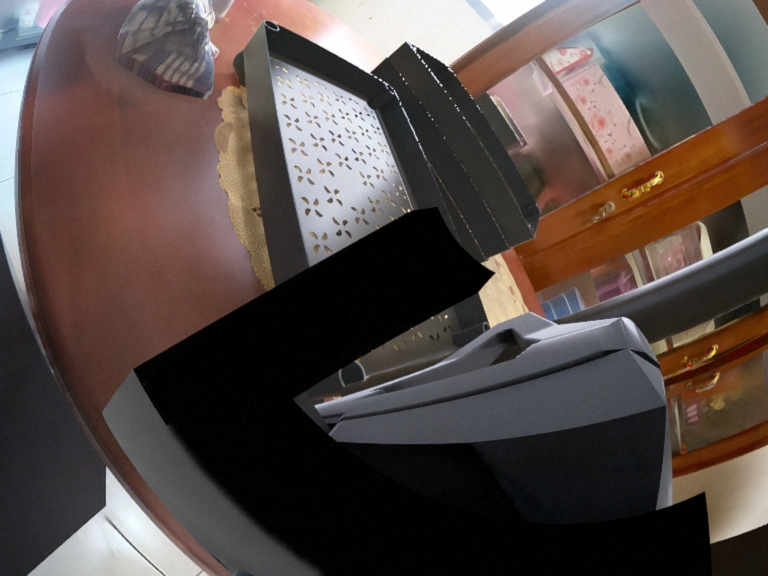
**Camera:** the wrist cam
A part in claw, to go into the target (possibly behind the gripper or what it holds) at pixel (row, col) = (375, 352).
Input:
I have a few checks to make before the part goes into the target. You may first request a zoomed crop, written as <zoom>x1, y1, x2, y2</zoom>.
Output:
<zoom>310, 340, 450, 480</zoom>
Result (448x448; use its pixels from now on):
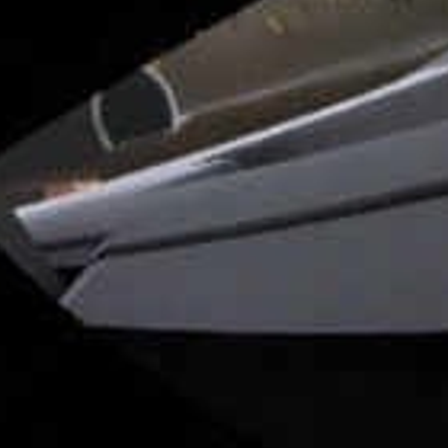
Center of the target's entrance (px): [137, 114]
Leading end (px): [133, 185]
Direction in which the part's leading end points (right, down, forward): [-0.72, 0.35, 0.60]
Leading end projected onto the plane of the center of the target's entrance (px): [127, 186]
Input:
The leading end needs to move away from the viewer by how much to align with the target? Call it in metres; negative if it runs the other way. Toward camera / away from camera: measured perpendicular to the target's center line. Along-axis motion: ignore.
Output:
0.0053
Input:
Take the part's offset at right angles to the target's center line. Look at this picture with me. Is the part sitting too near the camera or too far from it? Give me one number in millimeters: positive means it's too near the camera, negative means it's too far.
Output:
+5.3 mm
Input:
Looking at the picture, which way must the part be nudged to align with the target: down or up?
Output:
Up
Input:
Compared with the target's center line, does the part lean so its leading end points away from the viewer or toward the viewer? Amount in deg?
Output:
0°
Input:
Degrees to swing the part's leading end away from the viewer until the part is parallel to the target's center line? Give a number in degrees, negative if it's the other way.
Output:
0
